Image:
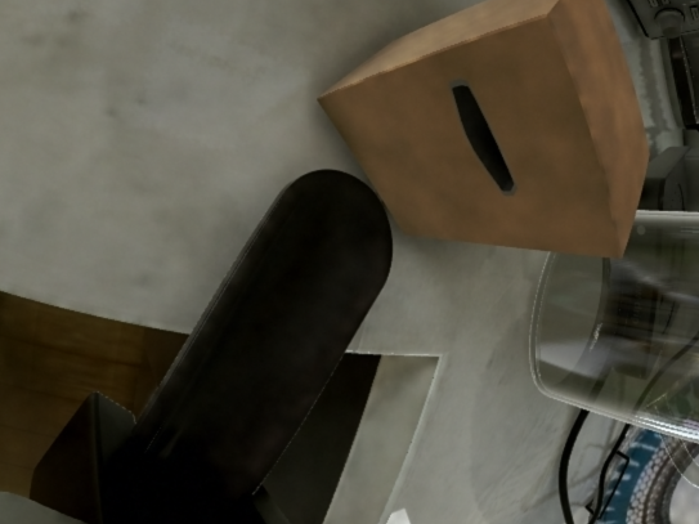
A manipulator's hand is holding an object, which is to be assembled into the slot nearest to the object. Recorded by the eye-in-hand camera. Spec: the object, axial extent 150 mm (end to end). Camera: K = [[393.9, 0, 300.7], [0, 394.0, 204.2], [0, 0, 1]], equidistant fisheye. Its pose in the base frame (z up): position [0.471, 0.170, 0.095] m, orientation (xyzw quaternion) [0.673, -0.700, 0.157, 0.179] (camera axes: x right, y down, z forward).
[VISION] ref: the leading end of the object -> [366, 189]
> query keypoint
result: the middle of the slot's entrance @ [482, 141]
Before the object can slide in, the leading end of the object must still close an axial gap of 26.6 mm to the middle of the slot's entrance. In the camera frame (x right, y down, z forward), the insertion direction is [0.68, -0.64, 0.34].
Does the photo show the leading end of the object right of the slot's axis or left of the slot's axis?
left
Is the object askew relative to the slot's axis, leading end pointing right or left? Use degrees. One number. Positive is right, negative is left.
-12
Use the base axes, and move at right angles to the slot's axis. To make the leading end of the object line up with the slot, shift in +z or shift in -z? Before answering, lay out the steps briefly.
Move right ≈ 10.5 mm, along [-0.69, -0.53, 0.50]
Move away from the camera ≈ -0.6 mm, along [-0.40, -0.30, -0.87]
z: 10.5 × 0.5 + -0.6 × -0.87 = 5.8 mm
=> +z
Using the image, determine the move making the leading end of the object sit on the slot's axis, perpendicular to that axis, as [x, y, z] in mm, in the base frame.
[-7.0, -5.3, 5.7]
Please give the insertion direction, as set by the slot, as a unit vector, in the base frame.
[0.61, -0.79, 0.00]
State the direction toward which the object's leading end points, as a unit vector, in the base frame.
[0.74, -0.66, -0.11]
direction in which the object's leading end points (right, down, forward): [0.51, -0.77, 0.37]
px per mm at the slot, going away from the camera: 3.3
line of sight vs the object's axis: 61°
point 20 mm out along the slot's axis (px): [433, 204]
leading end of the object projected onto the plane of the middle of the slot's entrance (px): [443, 109]
